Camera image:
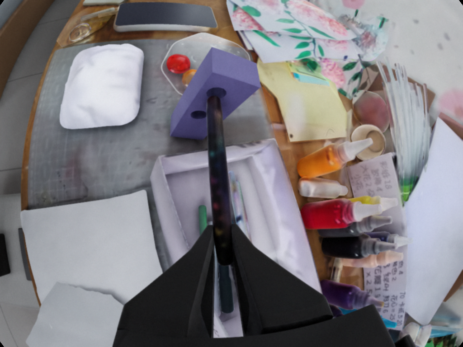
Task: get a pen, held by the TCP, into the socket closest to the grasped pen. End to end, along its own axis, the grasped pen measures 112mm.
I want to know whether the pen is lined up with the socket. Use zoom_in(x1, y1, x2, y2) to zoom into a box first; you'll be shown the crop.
zoom_in(150, 70, 250, 170)
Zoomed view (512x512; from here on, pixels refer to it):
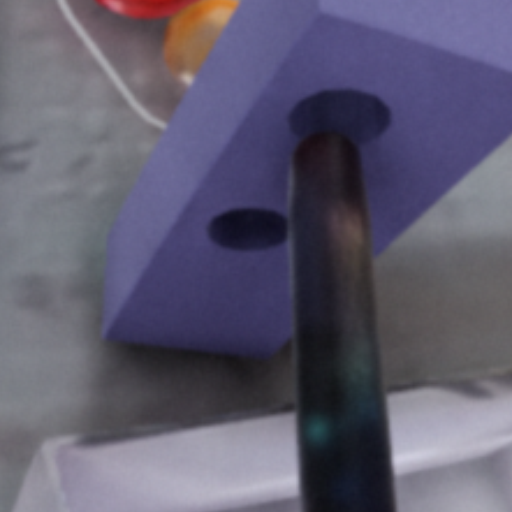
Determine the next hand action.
Shift the pen 2.1 mm right and 4.4 mm towards the camera. Then slide it straight in.
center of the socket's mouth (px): [339, 119]
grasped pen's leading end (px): [324, 141]
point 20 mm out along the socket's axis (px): [345, 246]
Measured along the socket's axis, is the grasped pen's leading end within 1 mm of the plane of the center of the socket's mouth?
yes
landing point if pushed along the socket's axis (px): [324, 138]
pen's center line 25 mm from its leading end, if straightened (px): [330, 300]
